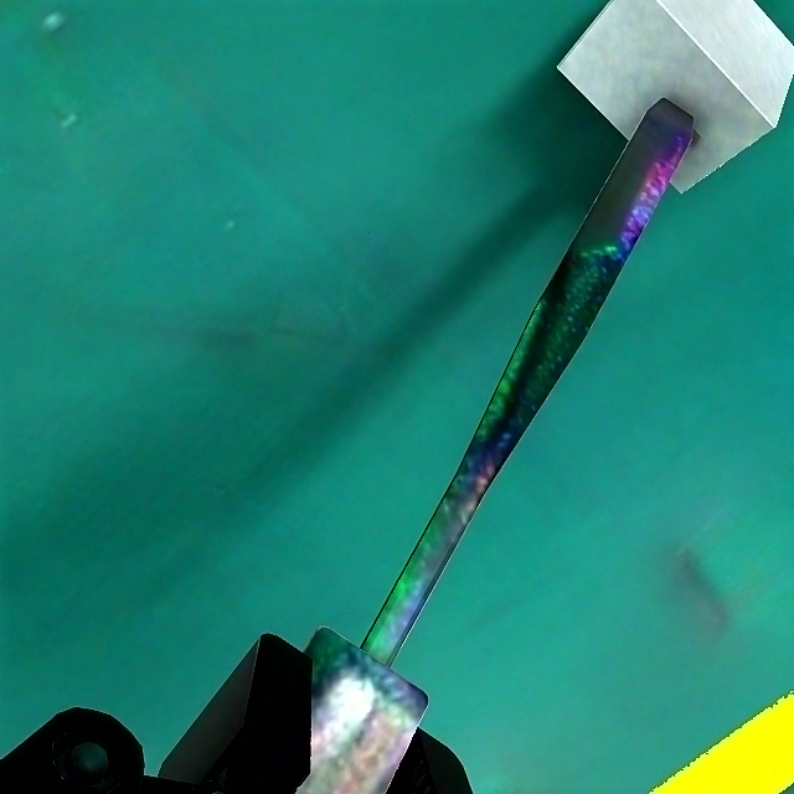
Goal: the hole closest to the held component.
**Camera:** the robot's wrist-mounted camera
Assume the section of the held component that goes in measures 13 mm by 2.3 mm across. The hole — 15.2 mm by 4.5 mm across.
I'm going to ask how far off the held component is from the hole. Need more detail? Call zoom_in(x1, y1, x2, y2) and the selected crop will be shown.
zoom_in(540, 20, 790, 270)
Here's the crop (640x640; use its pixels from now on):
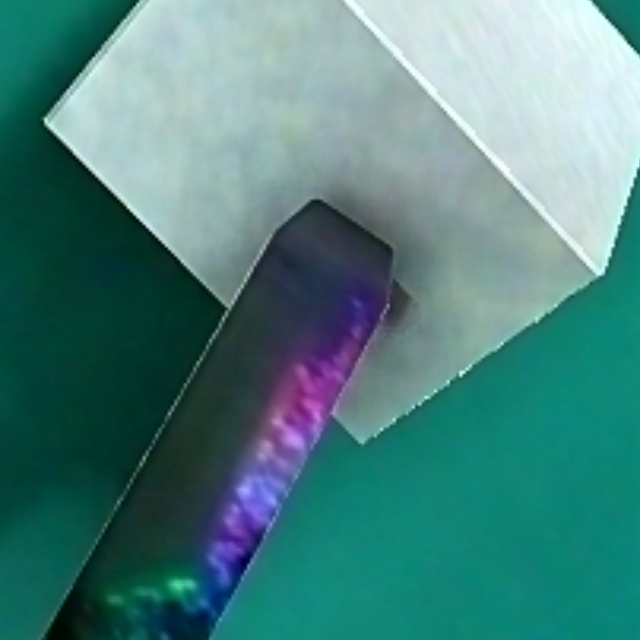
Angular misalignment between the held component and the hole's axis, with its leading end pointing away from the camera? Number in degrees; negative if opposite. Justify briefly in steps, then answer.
If it were straight, the held component would be seen about 25° from end-on
It's seen about 29° from end-on
Its tail end leans 29 - 25 = 4° farther from the camera, so its leading end points closer to the camera
Answer: -4
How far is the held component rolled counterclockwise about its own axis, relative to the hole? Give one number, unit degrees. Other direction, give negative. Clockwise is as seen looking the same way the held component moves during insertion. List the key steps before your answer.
Across its leading end, its midline runs from [305, 200] to [394, 260]
Matched to the hole, that would run from [313, 192] to [386, 268]
So it's rolled about 10° counterclockwise
Answer: 10
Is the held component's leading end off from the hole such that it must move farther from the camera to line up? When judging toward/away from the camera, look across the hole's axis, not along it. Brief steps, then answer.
Leading end at [350, 230], hole at [356, 276]
Gap along the axis ≈ 1.1 mm
Pushed straight in, it lands at [352, 225]
Its miss has a component of 48.0 px closer to the camera
Scale that way ≈ 11.1 px/mm
Offset = 48.0 / 11.1 = 4.3 mm
Answer: Yes
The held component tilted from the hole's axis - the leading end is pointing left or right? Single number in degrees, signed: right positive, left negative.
0
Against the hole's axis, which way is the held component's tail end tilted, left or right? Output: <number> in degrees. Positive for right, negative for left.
0
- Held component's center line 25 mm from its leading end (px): [271, 374]
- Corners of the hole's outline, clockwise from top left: [285, 240], [323, 205], [427, 314], [387, 345]
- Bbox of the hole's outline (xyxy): [285, 205, 427, 345]
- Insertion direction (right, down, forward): [0.50, -0.72, 0.48]
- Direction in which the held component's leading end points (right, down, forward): [0.51, -0.75, 0.42]
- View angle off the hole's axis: 26°
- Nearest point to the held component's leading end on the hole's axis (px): [353, 281]
